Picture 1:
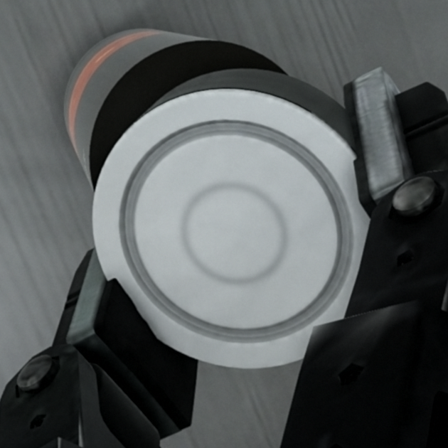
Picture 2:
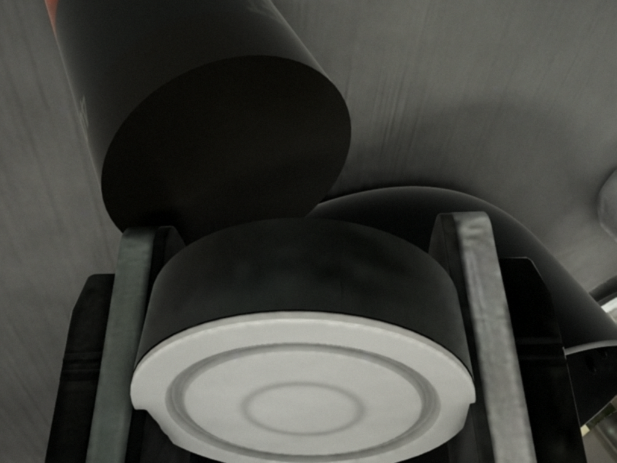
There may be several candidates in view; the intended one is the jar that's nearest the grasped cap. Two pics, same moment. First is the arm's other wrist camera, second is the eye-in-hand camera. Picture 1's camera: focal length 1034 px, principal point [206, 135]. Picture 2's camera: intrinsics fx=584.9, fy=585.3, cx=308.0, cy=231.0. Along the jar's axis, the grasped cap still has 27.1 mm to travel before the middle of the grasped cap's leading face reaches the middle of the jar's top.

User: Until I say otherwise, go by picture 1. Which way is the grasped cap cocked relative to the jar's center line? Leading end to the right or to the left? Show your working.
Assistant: Leading end at [250, 203]
10 mm back along its center line: [237, 227]
If it were straight, that would be at [266, 216]
The difference has a component of 27.9 px to the left
At about 7.02 px/mm, that's 27.9 / 7.02 = 4.0 mm
Its rear end leans asin(4.0 / 10) = 24° that way, so its leading end points to the right
Answer: right

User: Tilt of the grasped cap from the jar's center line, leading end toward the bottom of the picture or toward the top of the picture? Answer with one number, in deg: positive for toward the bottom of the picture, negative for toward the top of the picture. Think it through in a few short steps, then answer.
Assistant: Leading end at [250, 203]
10 mm back along its center line: [237, 227]
If it were straight, that would be at [266, 216]
The difference has a component of 11.0 px toward the bottom of the picture
At about 7.08 px/mm, that's 11.0 / 7.08 = 1.6 mm
Its rear end leans asin(1.6 / 10) = 9° that way, so its leading end points toward the top of the picture
Answer: -9

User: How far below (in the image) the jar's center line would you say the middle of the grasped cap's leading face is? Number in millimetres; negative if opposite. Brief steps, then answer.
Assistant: Leading end at [250, 203], jar at [206, 157]
Gap along the axis ≈ 27.1 mm
Pushed straight on, it lands at [213, 174]
Its miss has a component of 16.9 px toward the bottom of the picture
Scale that way ≈ 5.71 px/mm
Offset = 16.9 / 5.71 = 3.0 mm
Answer: 3.0
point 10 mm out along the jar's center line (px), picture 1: [218, 166]
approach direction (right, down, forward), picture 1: [-0.19, -0.12, 0.97]
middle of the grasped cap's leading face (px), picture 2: [304, 320]
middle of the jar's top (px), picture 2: [235, 171]
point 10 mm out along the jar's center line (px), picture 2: [258, 215]
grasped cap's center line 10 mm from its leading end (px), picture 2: [303, 390]
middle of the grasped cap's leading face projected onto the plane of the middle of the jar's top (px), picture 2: [236, 186]
